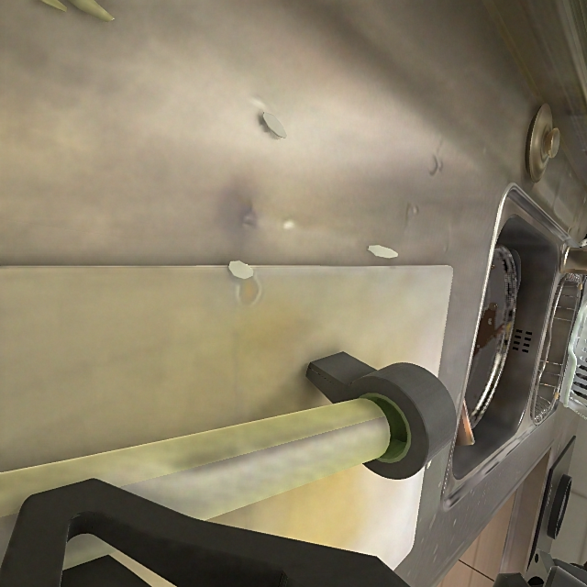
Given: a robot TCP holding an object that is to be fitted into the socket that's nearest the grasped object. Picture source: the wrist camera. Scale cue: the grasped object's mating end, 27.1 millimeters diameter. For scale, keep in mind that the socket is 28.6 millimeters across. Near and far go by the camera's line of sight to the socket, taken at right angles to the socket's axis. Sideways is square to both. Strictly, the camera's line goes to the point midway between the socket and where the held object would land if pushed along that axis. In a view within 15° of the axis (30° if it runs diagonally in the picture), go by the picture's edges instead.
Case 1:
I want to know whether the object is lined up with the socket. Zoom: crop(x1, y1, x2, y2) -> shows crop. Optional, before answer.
crop(160, 290, 440, 570)
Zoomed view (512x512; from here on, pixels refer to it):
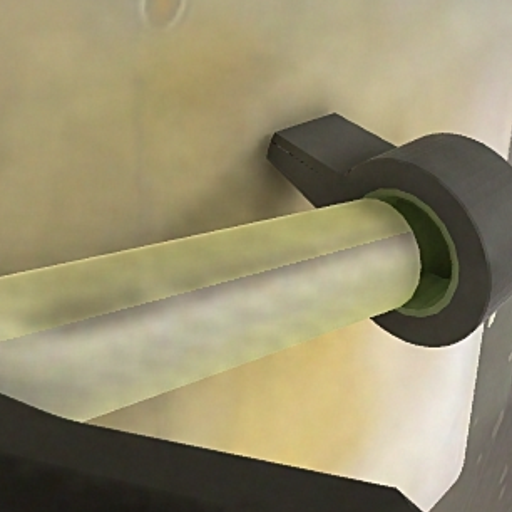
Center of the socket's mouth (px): (400, 252)
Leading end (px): (377, 252)
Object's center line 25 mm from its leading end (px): (310, 269)
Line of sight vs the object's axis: 40°
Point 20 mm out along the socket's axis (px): (353, 281)
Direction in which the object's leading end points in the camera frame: [0.75, 0.08, 0.66]
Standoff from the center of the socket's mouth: 2.6 mm
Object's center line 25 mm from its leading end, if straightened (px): (315, 289)
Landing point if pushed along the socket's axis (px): (383, 249)
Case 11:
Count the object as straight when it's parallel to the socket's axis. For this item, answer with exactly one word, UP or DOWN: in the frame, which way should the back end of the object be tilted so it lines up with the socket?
DOWN
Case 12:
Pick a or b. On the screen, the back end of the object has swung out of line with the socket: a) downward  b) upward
b
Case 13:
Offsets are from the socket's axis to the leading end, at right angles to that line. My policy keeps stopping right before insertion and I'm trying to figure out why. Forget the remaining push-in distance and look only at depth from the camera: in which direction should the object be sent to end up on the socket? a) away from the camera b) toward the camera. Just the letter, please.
b
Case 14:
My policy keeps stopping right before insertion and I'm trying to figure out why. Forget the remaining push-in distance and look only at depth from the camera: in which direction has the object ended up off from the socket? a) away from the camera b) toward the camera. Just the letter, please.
a
